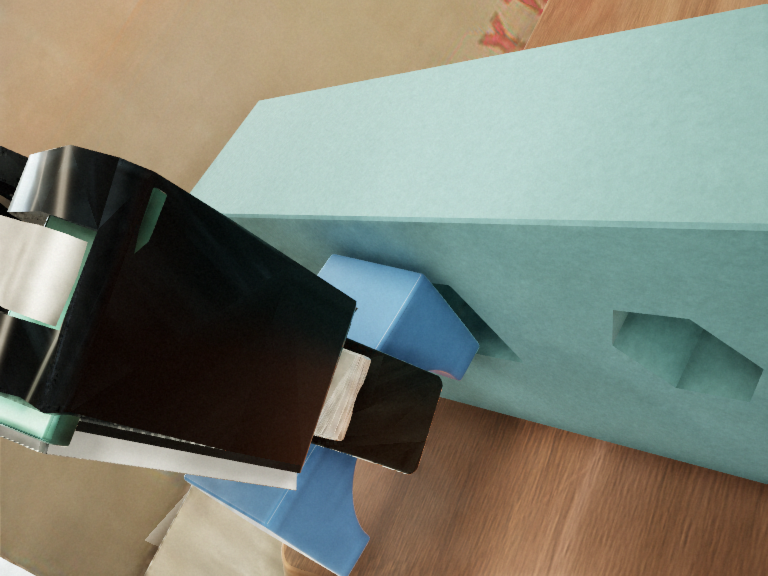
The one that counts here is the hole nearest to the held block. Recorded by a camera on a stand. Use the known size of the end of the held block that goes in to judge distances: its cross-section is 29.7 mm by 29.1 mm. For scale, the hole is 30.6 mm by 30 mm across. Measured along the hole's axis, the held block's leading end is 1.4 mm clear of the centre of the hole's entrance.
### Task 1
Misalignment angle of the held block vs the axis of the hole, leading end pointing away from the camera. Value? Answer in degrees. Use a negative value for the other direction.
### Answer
0

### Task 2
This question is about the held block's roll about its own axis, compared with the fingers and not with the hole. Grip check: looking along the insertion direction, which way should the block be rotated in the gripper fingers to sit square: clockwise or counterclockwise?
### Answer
Counterclockwise

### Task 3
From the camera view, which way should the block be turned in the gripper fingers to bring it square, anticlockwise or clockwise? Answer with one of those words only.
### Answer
anticlockwise

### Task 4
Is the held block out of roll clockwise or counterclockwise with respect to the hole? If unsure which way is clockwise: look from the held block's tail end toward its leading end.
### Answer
clockwise

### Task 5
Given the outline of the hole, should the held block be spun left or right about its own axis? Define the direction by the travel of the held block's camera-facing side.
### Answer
left

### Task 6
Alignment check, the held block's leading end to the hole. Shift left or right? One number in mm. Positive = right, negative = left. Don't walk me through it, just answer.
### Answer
9.8

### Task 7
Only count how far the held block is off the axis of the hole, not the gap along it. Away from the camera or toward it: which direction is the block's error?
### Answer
Toward the camera.

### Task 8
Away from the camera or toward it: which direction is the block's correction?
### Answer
Away from the camera.

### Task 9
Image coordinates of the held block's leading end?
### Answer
(406, 298)

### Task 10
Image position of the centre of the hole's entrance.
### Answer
(443, 318)

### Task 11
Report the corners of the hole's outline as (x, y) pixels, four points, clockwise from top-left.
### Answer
(365, 275), (449, 285), (524, 363), (438, 346)

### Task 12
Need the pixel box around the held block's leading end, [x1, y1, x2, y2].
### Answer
[331, 251, 482, 345]

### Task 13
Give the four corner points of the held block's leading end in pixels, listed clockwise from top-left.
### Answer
(331, 251), (425, 272), (482, 345), (391, 320)
